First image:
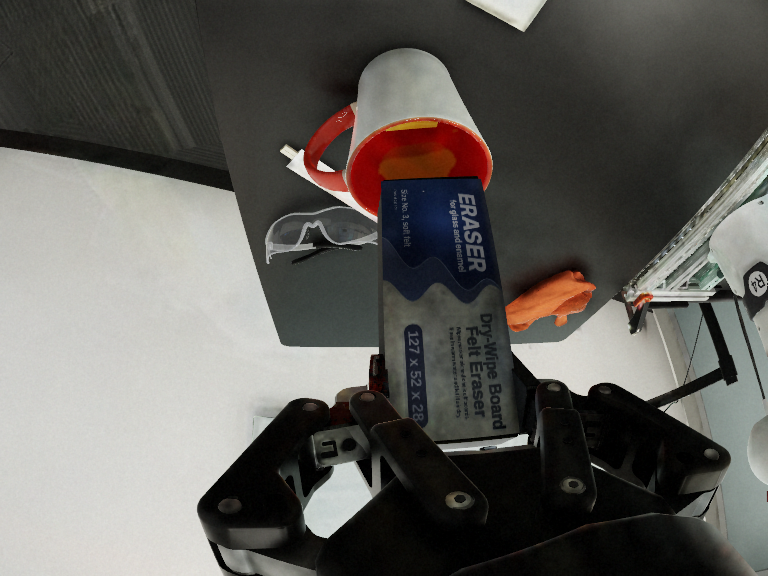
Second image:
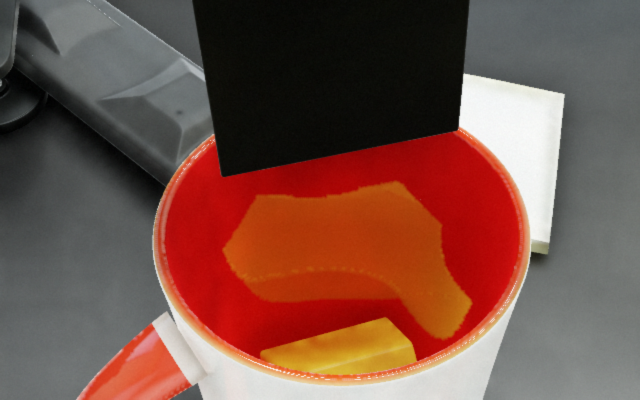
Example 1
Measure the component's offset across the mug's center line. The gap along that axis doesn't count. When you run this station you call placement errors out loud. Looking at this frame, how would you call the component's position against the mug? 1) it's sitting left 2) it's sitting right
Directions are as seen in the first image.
2
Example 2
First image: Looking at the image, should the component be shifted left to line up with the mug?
Yes
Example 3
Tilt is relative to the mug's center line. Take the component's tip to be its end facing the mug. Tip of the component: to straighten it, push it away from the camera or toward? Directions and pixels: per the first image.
Away
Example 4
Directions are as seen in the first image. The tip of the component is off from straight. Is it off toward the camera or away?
toward
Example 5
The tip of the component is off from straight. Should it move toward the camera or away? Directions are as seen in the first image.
away
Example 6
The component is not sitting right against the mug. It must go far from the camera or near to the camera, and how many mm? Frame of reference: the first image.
Far from the camera, by 11.8 mm.
